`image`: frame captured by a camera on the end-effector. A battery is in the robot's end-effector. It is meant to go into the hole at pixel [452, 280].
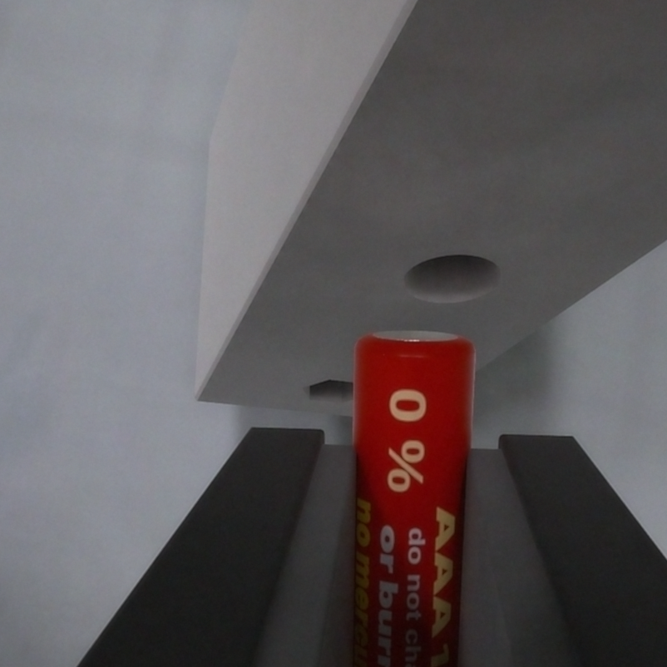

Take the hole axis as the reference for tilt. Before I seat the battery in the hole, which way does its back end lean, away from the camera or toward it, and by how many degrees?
Away from the camera, by 30 degrees.
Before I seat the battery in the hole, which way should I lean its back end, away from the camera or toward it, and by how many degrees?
Toward the camera, by 30 degrees.
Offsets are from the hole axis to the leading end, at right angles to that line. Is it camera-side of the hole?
Yes.
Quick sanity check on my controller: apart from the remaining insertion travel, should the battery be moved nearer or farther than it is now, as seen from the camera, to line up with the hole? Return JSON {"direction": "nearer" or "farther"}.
{"direction": "farther"}
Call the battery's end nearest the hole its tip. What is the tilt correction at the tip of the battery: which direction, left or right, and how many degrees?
Left, 6°
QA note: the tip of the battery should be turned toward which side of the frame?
Left
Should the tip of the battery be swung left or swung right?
It should be swung left.
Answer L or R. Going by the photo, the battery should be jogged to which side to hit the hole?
R
